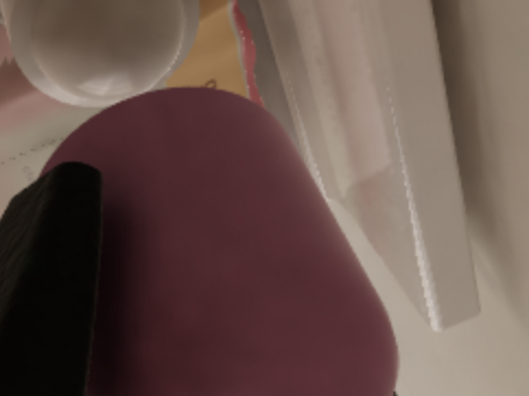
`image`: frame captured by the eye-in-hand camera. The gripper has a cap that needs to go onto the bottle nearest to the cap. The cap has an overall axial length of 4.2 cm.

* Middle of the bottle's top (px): (122, 64)
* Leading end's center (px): (166, 203)
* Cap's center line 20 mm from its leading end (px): (208, 306)
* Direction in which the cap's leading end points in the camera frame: [-0.24, -0.62, 0.75]
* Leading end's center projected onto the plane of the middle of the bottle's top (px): (119, 84)
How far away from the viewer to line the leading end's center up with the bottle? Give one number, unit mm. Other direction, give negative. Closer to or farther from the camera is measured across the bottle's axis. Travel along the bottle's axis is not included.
-3.2
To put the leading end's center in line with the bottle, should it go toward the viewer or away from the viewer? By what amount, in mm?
3.2 mm toward
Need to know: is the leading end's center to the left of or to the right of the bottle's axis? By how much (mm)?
1.6 mm left
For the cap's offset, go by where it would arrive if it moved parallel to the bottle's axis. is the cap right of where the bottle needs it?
no
